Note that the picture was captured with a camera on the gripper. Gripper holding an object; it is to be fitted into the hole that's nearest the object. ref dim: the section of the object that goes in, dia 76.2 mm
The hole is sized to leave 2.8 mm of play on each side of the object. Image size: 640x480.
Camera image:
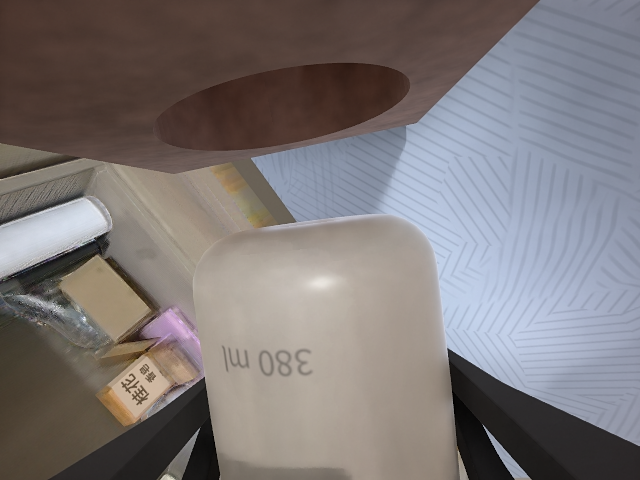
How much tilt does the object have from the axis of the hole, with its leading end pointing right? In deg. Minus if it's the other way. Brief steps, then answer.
Leading end at [308, 222]
50 mm back along its center line: [328, 370]
If it were straight, that would be at [337, 368]
The difference has a component of 9.9 px left
At about 2.97 px/mm, that's 9.9 / 2.97 = 3.3 mm
Its back end leans asin(3.3 / 50) = 4° that way, so its leading end points right
So: 4
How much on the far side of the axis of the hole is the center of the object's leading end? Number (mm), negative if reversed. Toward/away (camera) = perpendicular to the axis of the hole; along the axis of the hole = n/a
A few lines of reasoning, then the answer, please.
Leading end at [308, 222], hole at [285, 119]
Gap along the axis ≈ 35.0 mm
Pushed straight in, it lands at [286, 112]
Its miss has a component of 6.7 px towards the camera
Scale that way ≈ 0.86 px/mm
Offset = 6.7 / 0.86 = 7.8 mm
So: -7.8
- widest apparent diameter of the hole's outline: 260 px
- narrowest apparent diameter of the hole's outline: 75 px
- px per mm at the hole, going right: 3.0
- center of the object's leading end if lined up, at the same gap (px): [306, 222]
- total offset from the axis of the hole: 7.8 mm
